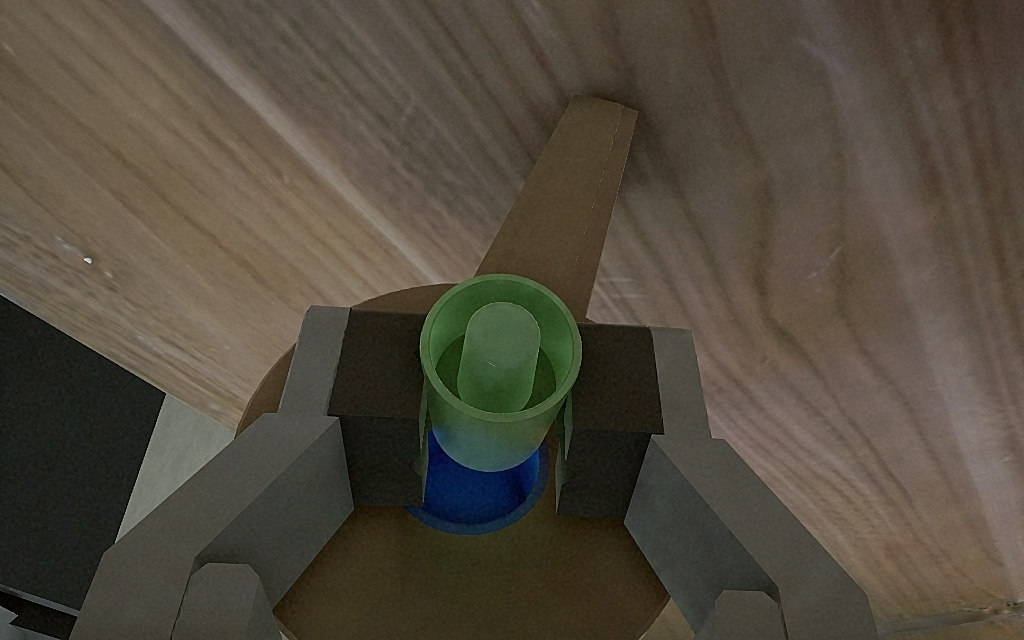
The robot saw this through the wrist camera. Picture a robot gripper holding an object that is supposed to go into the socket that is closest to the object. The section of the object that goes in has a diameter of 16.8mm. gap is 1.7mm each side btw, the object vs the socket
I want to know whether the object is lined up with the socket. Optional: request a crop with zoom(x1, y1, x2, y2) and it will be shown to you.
zoom(170, 190, 620, 640)
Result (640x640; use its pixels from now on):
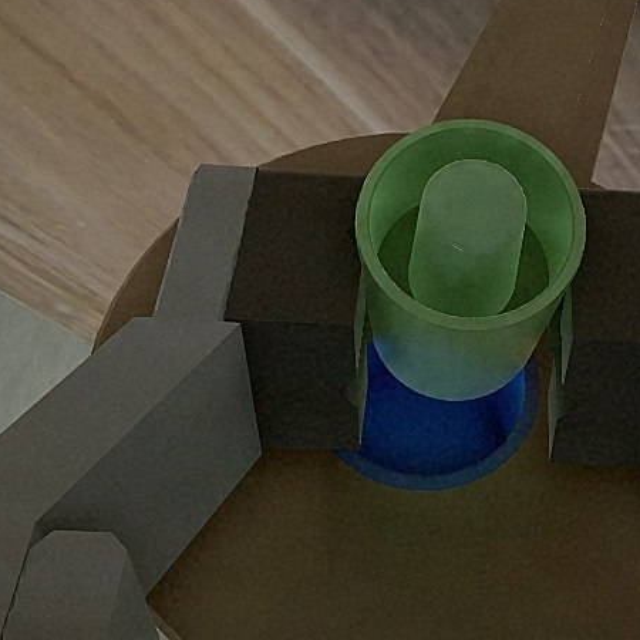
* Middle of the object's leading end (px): (454, 318)
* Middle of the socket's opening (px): (424, 379)
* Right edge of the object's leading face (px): (538, 329)
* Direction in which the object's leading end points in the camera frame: [-0.08, 0.42, 0.91]
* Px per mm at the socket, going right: 10.1
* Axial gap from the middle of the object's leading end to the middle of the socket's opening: 9.2 mm
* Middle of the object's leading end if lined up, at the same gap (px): (429, 332)

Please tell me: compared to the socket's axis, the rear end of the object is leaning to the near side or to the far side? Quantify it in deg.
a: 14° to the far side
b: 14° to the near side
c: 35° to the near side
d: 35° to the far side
b

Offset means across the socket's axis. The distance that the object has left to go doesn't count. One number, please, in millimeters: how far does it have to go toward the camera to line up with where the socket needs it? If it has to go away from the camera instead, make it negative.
+1.7 mm

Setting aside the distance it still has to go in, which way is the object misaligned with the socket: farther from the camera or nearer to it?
Farther
